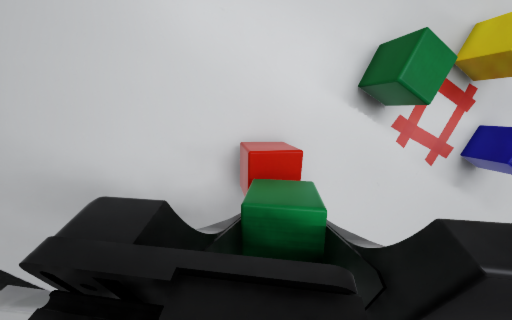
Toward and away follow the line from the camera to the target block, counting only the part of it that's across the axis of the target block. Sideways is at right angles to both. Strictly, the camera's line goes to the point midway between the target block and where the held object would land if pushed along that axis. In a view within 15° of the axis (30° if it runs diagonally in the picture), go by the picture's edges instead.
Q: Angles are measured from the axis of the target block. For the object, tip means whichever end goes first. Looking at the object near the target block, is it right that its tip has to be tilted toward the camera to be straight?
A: Yes
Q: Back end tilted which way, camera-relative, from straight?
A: Toward the camera.
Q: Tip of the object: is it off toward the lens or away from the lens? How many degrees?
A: Away from the lens, 15°
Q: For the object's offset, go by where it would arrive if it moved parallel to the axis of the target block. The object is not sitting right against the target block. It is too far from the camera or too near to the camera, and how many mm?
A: Too far from the camera, by 18 mm.
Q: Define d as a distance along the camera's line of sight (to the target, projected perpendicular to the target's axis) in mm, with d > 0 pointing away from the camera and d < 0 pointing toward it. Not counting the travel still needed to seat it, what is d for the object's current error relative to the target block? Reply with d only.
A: 18
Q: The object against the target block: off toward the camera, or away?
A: away
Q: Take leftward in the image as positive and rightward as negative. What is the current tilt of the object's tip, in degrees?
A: -15°
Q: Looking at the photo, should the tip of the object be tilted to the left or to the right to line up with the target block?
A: To the left.
